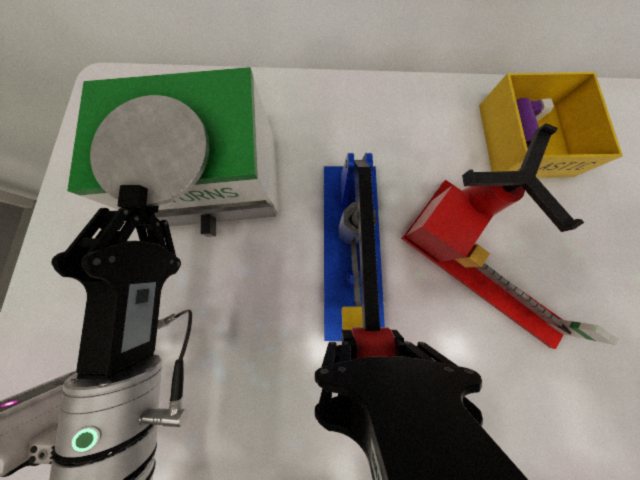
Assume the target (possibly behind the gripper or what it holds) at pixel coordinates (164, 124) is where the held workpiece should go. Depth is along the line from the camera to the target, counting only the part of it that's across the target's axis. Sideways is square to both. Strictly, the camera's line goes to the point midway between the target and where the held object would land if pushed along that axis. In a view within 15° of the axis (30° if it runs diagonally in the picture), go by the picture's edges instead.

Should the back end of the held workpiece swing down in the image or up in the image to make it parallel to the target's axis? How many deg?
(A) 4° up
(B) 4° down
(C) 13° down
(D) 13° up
A
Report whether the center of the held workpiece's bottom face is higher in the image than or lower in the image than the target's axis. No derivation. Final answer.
Lower
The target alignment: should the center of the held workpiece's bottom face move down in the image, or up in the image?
Up
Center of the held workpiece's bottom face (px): (153, 151)
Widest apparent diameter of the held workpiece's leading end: 116 px
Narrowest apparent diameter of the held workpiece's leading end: 102 px
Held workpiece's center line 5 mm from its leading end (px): (148, 148)
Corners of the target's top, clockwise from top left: (82, 80), (250, 66), (255, 174), (66, 191)
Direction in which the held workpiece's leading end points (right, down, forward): [0.02, 0.13, 0.99]
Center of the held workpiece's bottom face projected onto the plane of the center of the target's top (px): (158, 155)
